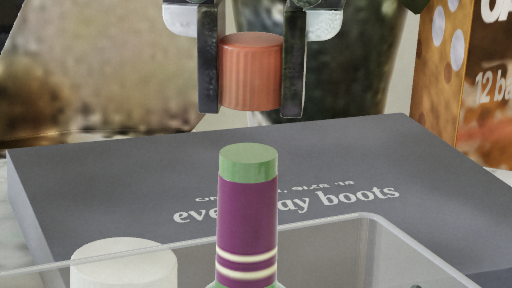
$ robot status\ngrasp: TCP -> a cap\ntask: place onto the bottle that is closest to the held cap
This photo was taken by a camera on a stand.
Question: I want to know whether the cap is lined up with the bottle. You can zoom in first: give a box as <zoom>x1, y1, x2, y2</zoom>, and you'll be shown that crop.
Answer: <zoom>130, 0, 360, 230</zoom>
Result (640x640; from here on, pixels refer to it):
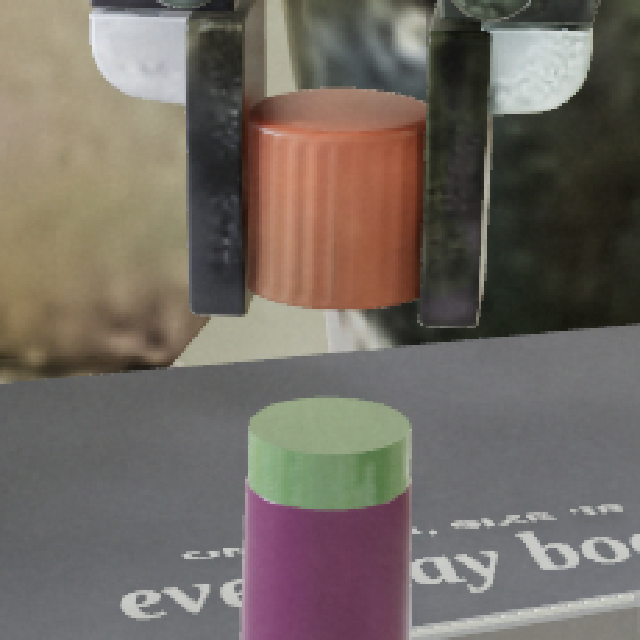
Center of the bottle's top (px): (330, 424)
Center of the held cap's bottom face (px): (339, 281)
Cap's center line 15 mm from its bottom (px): (341, 164)
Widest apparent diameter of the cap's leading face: 194 px
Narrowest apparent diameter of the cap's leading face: 58 px
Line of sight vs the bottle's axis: 70°
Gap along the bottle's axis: 20 mm
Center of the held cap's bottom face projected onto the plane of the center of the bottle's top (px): (336, 436)

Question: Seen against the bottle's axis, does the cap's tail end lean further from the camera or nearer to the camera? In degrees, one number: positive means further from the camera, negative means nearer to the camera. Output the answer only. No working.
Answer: 0

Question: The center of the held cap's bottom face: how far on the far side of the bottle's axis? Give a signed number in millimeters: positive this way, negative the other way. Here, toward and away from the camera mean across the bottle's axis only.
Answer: -4
